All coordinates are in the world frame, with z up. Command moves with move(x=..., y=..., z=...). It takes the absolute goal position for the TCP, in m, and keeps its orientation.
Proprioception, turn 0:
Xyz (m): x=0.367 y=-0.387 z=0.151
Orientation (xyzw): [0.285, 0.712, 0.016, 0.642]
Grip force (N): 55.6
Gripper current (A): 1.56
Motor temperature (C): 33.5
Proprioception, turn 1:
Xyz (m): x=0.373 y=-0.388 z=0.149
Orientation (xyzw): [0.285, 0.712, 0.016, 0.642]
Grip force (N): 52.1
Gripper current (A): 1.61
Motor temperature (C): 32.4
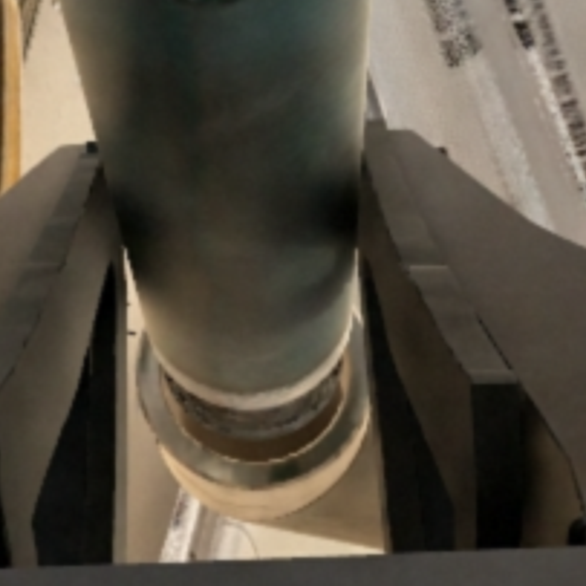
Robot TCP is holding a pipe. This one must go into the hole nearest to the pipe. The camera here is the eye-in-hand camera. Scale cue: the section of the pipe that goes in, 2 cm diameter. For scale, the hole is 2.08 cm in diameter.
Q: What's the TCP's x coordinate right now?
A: 0.373

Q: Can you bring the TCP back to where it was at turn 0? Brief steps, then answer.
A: Now at x=0.373 y=-0.388 z=0.149
Move by x=-0.006 y=0.001 z=0.002
x: 0.373 - 0.006 = 0.367
y: -0.388 + 0.001 = -0.387
z: 0.149 + 0.002 = 0.151
Answer: move(x=0.367, y=-0.387, z=0.151)

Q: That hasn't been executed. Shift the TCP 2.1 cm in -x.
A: move(x=0.352, y=-0.388, z=0.149)

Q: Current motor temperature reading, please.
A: 32.4 C
